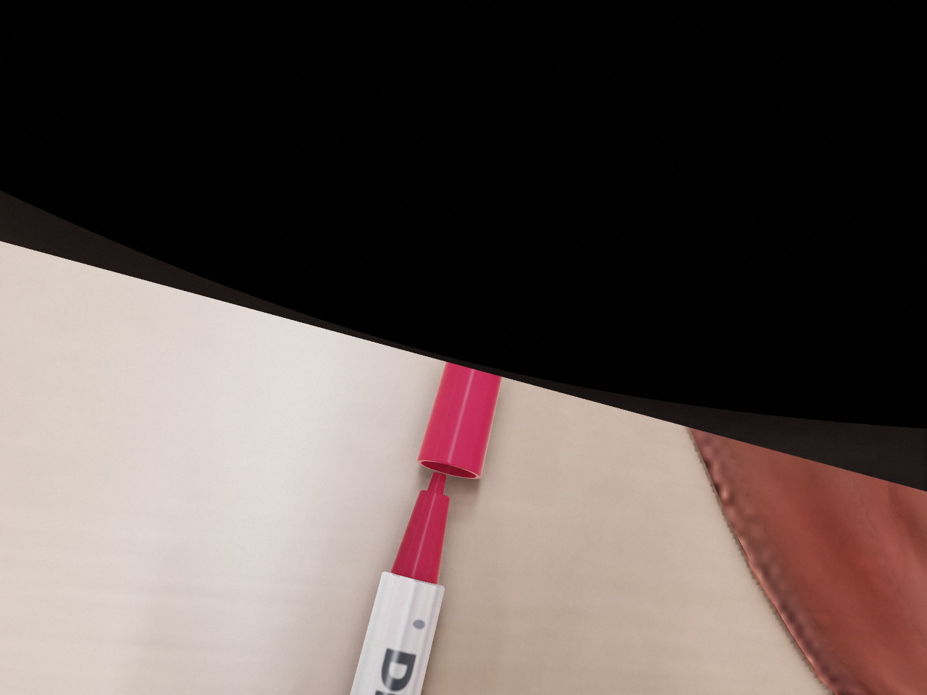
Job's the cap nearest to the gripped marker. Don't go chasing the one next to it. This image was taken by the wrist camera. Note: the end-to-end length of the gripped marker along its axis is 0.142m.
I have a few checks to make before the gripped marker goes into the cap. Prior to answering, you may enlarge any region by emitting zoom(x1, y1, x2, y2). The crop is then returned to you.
zoom(320, 420, 510, 610)
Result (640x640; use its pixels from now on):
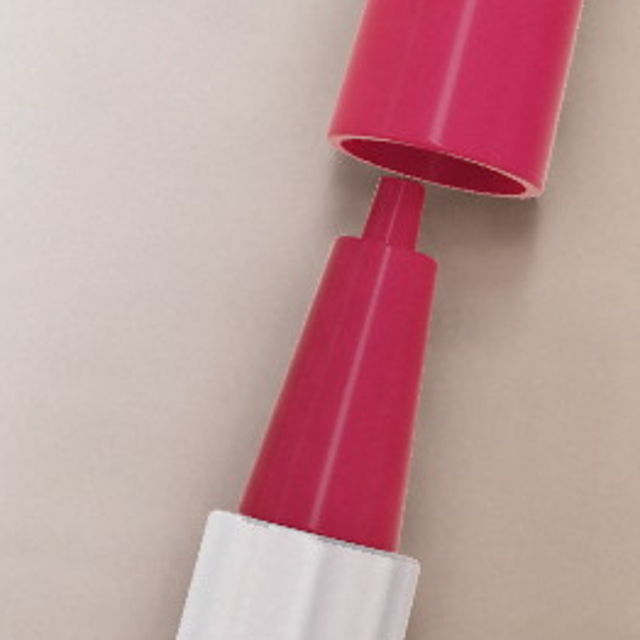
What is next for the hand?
It's lined up and straight, so guide it straight in.
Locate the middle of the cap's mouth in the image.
(433, 167)
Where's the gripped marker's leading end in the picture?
(403, 182)
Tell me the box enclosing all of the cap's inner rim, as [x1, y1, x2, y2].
[340, 138, 527, 194]
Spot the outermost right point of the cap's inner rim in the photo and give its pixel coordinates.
(526, 191)
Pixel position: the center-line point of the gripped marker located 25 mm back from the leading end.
(318, 526)
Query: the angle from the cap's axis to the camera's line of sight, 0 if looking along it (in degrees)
81.1°
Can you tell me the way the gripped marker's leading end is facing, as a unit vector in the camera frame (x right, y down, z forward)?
[0.23, -0.91, 0.34]
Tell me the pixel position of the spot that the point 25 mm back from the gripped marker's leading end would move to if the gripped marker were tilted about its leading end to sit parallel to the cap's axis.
(315, 525)
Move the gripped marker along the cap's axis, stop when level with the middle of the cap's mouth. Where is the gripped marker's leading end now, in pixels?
(408, 164)
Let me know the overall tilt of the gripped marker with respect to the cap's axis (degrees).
0.6°
